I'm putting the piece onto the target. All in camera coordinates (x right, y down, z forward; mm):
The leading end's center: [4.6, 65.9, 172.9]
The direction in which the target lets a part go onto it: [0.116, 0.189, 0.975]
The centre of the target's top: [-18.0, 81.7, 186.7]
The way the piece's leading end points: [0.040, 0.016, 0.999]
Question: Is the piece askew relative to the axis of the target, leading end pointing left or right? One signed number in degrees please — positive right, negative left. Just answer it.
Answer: -4

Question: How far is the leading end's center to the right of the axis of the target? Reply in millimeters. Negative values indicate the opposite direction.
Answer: +24

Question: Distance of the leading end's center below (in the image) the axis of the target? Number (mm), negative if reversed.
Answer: -13

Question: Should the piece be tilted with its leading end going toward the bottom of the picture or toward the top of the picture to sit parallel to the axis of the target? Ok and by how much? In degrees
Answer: 10° down
